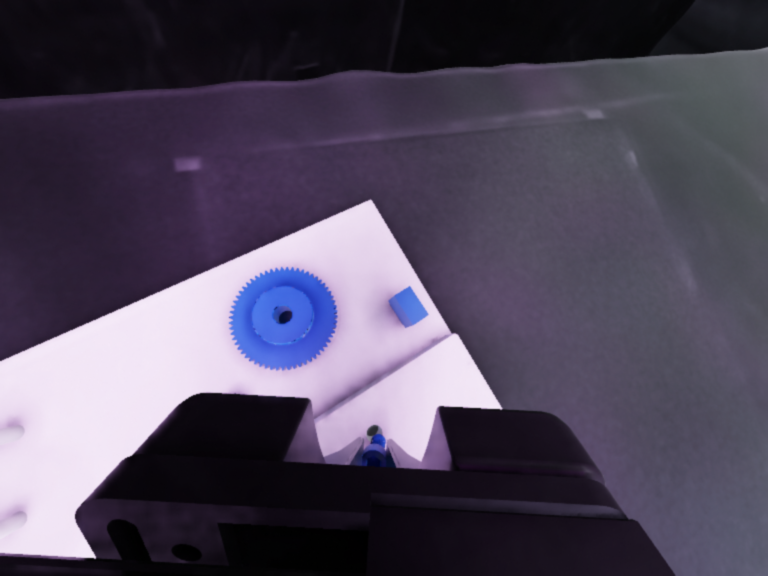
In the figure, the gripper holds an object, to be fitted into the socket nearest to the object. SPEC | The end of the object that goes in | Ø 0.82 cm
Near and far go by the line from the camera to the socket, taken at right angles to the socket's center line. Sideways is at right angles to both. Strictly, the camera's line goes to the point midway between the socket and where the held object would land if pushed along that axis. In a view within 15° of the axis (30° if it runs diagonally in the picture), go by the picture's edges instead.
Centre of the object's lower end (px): (378,441)
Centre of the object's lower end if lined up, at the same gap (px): (375,435)
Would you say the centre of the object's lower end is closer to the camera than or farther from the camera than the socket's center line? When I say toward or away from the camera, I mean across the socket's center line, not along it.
Farther
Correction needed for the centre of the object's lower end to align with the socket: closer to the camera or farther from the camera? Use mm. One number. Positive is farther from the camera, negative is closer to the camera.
-4
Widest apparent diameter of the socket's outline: 17 px
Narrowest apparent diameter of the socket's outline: 16 px
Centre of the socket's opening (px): (374,433)
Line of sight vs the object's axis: 21°
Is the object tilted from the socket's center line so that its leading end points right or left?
Right
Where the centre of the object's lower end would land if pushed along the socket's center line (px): (377,439)
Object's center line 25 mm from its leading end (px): (373,461)
